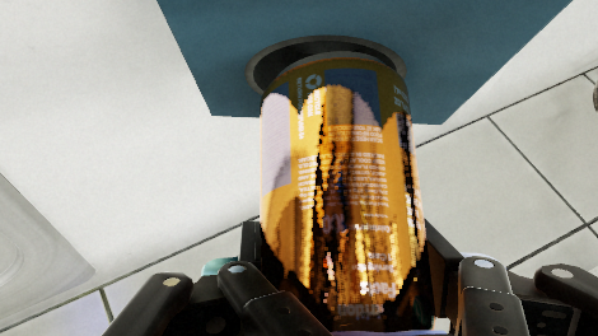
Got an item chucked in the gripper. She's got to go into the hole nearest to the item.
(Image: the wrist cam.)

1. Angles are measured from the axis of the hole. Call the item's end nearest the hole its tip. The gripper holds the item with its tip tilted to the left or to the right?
The tip is tilted to the left.
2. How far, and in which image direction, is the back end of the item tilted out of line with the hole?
5° to the right
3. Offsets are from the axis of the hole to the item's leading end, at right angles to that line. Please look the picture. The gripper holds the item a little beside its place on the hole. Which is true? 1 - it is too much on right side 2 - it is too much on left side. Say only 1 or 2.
1
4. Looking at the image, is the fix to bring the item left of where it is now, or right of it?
The fix is to bring it left.
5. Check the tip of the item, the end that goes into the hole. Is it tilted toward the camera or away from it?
Away from it
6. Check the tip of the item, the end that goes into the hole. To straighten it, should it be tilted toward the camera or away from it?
Toward the camera
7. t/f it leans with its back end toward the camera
true
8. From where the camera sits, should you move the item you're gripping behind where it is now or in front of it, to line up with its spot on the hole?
Behind
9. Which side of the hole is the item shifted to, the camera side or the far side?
The camera side, 4.0 mm.
